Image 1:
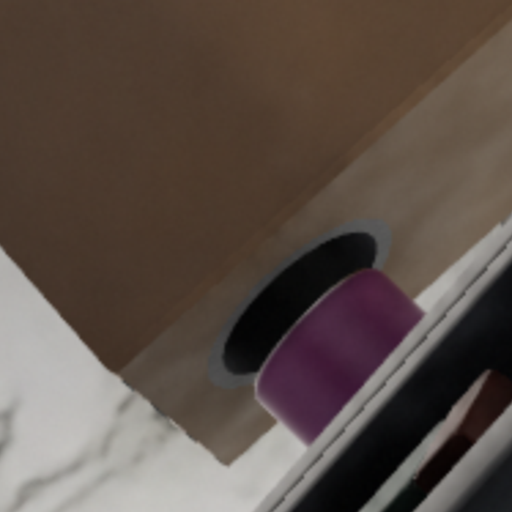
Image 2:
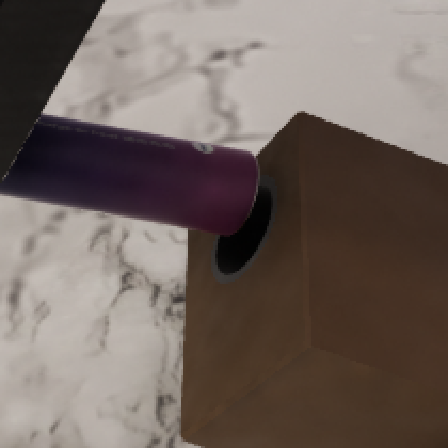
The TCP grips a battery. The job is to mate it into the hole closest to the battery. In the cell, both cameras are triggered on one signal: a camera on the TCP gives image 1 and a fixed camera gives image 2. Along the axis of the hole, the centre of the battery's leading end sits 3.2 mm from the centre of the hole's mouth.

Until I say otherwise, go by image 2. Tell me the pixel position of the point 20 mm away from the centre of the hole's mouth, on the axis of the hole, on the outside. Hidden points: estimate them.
(94, 176)
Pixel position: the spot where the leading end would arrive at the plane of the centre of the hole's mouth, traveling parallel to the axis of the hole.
(267, 203)
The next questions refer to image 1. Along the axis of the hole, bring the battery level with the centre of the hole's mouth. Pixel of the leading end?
(274, 287)
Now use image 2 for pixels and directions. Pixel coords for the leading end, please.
(243, 194)
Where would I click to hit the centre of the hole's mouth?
(243, 229)
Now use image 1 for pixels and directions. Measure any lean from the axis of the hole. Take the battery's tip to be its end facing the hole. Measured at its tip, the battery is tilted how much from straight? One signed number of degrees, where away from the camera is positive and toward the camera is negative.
-8°
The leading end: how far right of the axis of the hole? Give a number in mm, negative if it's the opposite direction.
0
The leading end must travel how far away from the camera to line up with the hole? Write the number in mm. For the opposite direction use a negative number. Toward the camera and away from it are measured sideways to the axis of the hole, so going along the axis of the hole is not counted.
5
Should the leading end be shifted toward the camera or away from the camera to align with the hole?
Away
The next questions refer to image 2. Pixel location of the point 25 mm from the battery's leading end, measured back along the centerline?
(37, 157)
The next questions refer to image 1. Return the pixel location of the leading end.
(309, 326)
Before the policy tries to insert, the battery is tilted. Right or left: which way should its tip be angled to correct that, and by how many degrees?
Right, 4 degrees
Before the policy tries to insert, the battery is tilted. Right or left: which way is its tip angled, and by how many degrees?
Left, 4 degrees
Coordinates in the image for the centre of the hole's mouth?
(300, 304)
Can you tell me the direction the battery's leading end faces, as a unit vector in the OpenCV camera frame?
[-0.72, -0.68, 0.13]
